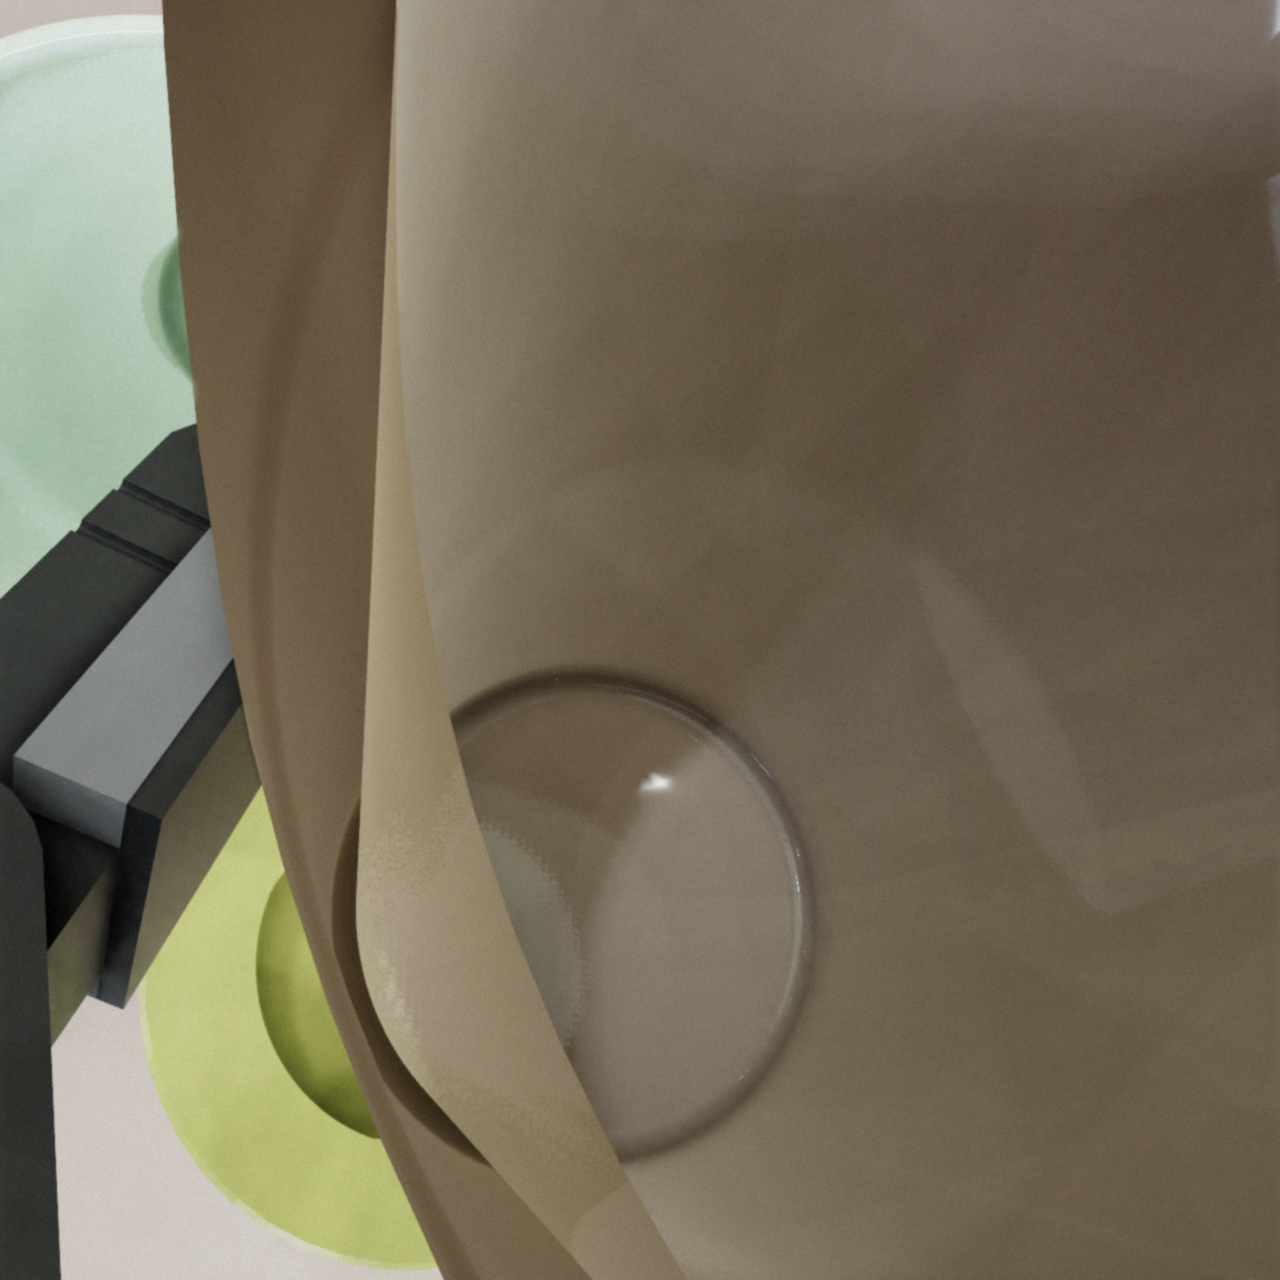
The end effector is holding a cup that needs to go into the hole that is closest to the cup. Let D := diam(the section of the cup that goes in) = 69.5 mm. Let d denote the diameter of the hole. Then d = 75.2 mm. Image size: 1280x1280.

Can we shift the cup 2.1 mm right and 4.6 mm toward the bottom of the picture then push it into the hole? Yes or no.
No. That move goes the wrong way. Swing the cup's tail end 4° right, pivoting on its leading end. Move the cup 2.1 mm right and 4.6 mm toward the top of the picture. Then slide it straight in.
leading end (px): (593, 902)
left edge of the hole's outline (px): (257, 939)
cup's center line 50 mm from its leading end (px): (756, 832)
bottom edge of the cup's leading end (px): (586, 1184)
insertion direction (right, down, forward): [-0.38, 0.36, 0.85]
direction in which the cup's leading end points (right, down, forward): [-0.32, 0.34, 0.88]
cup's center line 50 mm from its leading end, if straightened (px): (787, 817)
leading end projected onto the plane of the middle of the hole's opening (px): (435, 971)
